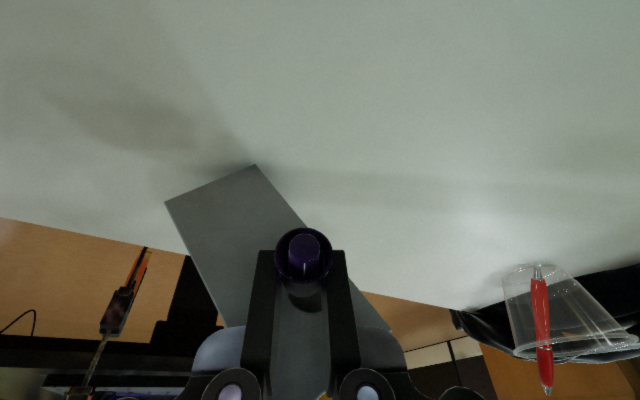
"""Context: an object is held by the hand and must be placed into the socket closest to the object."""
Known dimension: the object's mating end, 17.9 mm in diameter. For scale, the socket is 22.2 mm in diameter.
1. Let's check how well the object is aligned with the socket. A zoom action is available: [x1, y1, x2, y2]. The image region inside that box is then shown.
[190, 170, 370, 350]
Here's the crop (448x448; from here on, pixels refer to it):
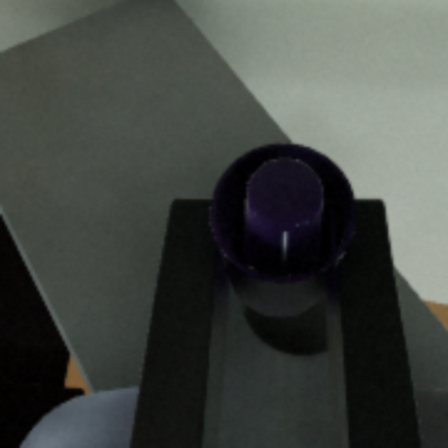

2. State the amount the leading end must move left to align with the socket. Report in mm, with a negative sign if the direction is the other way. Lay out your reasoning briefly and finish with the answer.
Leading end at (280, 264), socket at (302, 290)
Gap along the axis ≈ 17.4 mm
Pushed straight in, it lands at (278, 304)
Its miss has a component of 22.8 px left
Scale that way ≈ 5.65 px/mm
Offset = 22.8 / 5.65 = 4.0 mm
=> -4.0

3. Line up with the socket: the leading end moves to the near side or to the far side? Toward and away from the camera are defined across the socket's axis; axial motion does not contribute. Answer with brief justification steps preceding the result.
Leading end at (280, 264), socket at (302, 290)
Gap along the axis ≈ 17.4 mm
Pushed straight in, it lands at (278, 304)
Its miss has a component of 15.8 px to the near side
Scale that way ≈ 5.57 px/mm
Offset = 15.8 / 5.57 = 2.8 mm
=> far side

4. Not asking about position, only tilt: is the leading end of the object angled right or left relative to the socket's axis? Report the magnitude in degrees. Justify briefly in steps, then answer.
Leading end at (280, 264)
20 mm back along its center line: (283, 218)
If it were straight, that would be at (283, 202)
The difference has a component of 1.3 px right
At about 7.59 px/mm, that's 1.3 / 7.59 = 0.2 mm
Its rear end leans asin(0.2 / 20) = 1° that way, so its leading end points left
=> left, 1 deg

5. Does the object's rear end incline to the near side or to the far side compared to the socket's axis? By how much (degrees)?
near side, 7 deg

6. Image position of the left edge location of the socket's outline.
(240, 286)

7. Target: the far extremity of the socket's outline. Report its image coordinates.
(307, 233)
